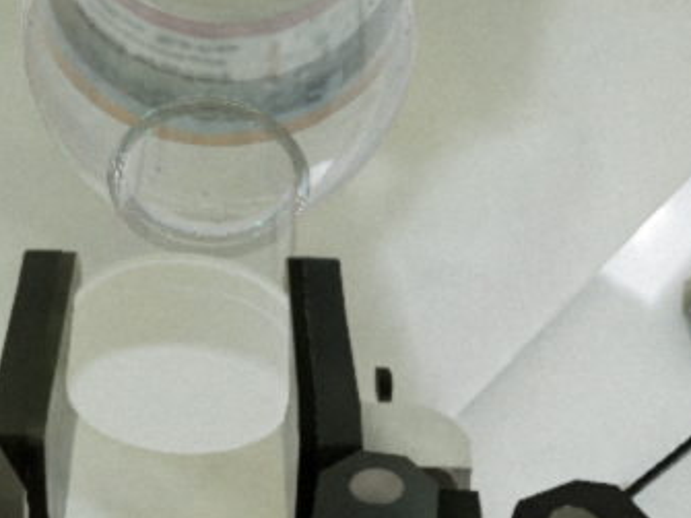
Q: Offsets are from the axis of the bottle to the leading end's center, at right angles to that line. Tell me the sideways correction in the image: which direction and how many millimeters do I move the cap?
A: Right, 1.7 mm

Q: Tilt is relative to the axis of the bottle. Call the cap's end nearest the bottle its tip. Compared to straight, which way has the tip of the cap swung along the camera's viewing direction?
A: Toward the camera

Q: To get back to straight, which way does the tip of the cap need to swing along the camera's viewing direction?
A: Away from the camera

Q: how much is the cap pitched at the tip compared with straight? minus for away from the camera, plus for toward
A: +10°
